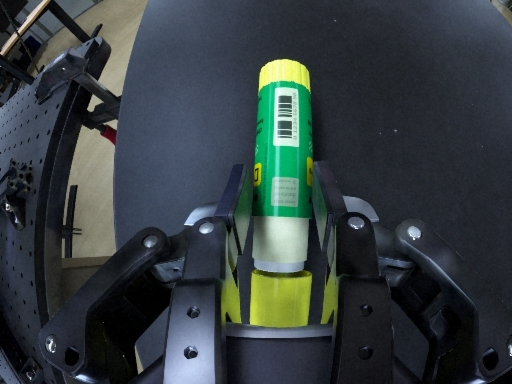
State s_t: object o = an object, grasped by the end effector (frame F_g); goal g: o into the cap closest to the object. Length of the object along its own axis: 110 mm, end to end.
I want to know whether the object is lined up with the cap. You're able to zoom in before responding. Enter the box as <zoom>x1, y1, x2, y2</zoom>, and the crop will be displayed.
<zoom>180, 110, 410, 340</zoom>
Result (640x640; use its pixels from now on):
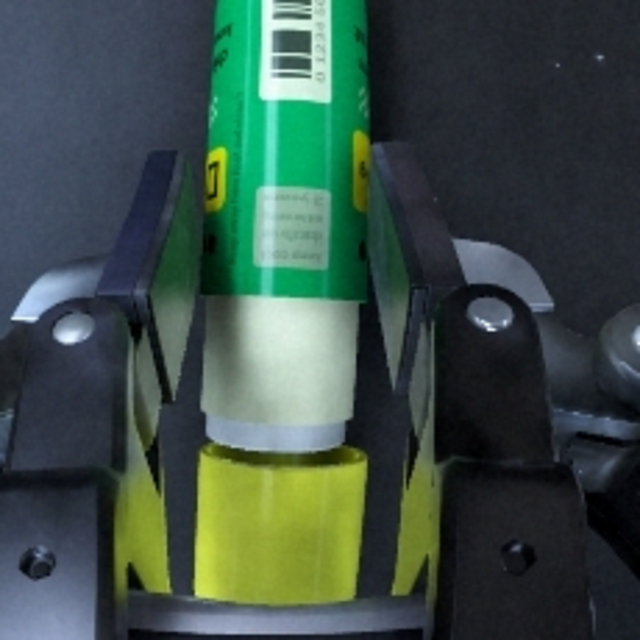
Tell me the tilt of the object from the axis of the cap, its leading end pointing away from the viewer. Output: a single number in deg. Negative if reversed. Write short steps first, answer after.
If it were straight, the object would be seen about 81° from end-on
It's seen about 79° from end-on
Its tail end leans 81 - 79 = 2° toward the viewer, so its leading end points away from the viewer
=> 2
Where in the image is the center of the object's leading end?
(275, 438)
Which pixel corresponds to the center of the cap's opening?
(283, 452)
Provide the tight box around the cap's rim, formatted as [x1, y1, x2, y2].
[207, 440, 358, 466]
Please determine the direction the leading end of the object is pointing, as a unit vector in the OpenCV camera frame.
[-0.05, 0.99, -0.14]
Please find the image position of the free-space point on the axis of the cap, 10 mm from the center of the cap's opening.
(286, 398)
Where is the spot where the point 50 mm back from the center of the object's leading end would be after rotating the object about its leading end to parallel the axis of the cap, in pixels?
(284, 166)
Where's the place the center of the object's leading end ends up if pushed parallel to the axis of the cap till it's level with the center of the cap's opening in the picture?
(274, 454)
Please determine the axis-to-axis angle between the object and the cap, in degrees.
3 degrees
